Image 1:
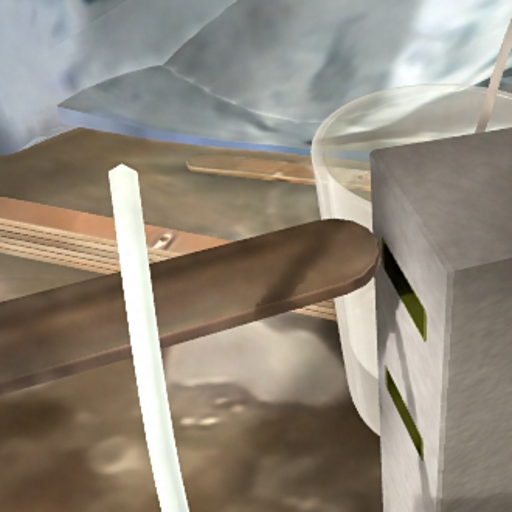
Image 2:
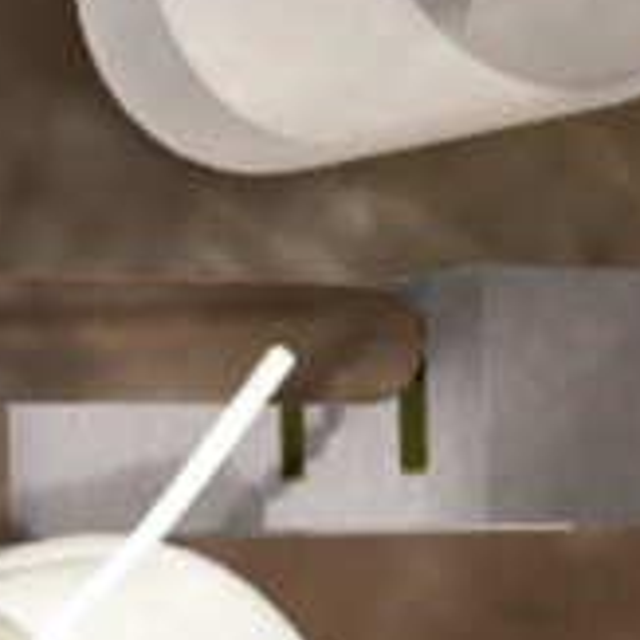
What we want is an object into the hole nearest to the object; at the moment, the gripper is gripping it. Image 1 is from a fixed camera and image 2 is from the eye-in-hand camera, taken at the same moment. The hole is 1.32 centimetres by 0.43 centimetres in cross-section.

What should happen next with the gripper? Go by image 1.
Swing the object's rear end 3° toward the top of the picture and 3° nearer to the camera, pivoting on its leading end. Roll it 7° anticlockwise, as seen from its rear end. Shift the object 5.5 mm toward the bottom of the picture and 1.0 mm nearer to the camera. Then push it straight in.
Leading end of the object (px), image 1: [377, 243]
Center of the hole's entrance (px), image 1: [402, 287]
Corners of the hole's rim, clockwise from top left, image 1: [383, 239], [424, 310], [423, 338], [384, 268]
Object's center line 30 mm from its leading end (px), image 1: [97, 319]
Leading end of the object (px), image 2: [419, 345]
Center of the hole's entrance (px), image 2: [412, 395]
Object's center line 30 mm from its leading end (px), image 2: [114, 339]
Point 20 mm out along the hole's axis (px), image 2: [222, 391]
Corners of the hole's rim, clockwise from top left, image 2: [398, 326], [423, 321], [426, 465], [400, 467]
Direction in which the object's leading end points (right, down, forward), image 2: [0.93, 0.00, 0.36]
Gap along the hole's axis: 1.4 mm
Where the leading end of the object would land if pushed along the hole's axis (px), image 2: [433, 345]
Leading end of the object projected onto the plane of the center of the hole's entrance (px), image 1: [389, 241]
